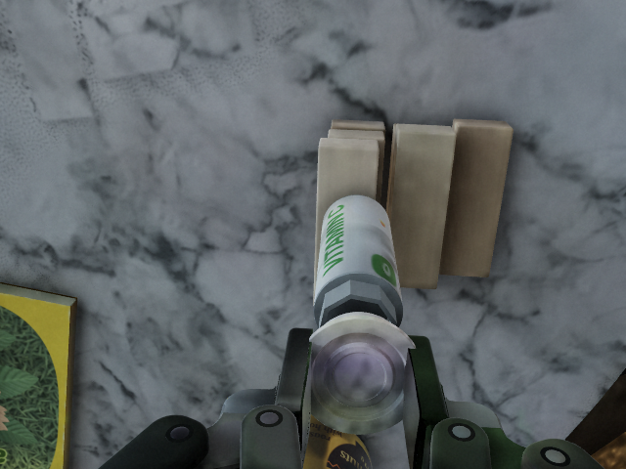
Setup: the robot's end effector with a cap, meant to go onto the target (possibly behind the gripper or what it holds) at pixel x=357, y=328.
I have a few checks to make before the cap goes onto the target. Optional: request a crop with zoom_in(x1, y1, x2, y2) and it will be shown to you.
zoom_in(260, 250, 460, 450)
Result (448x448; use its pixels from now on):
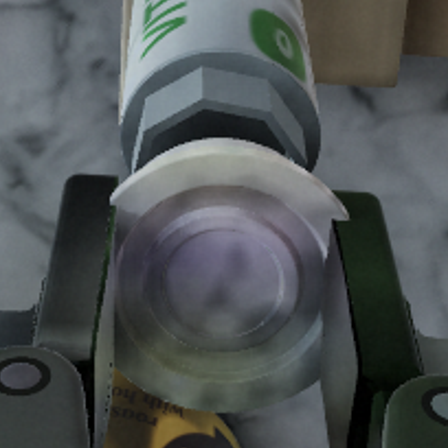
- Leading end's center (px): [220, 239]
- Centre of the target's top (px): [217, 175]
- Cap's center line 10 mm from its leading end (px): [221, 274]
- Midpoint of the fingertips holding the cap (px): [220, 244]
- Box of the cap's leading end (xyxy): [111, 136, 330, 337]
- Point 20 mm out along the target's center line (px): [219, 263]

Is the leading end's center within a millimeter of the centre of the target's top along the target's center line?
No
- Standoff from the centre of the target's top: 0.7 cm
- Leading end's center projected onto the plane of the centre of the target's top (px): [219, 208]
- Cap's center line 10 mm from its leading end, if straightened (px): [221, 285]

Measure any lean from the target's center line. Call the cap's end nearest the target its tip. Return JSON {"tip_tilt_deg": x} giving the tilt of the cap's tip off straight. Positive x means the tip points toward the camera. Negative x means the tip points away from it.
{"tip_tilt_deg": -9}

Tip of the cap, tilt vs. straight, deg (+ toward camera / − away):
-9°

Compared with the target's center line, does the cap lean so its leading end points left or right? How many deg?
1° left

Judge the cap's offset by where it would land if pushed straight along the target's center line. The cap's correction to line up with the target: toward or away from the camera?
Toward

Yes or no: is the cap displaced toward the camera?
No
